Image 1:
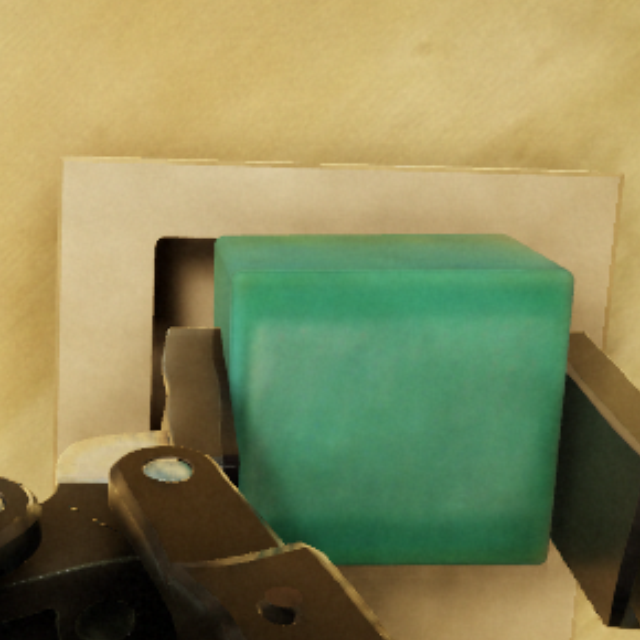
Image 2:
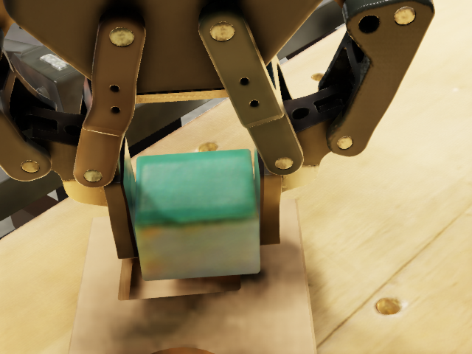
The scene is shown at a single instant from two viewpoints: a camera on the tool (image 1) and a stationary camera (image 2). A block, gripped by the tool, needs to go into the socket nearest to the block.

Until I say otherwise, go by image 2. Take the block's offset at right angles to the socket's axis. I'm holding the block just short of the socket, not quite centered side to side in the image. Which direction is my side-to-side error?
Rightward.

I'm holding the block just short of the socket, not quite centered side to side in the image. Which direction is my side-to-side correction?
Leftward.

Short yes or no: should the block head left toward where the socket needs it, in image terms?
Yes

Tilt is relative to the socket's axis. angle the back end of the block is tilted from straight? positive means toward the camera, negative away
+5°

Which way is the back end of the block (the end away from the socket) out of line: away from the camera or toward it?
Toward it

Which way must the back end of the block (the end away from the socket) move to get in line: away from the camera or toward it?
Away from the camera

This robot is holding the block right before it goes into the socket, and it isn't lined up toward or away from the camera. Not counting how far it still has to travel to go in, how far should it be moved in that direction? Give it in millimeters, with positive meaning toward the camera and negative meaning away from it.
+2.0 mm

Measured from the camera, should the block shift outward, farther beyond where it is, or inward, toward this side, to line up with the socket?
Inward

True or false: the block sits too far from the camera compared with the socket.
True

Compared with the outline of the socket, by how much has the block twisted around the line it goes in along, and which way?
Anticlockwise, 2°.

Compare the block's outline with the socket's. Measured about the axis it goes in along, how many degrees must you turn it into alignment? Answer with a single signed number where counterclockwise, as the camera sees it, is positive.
-2 degrees

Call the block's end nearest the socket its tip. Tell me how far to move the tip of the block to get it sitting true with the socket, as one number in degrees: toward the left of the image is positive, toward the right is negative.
-3°
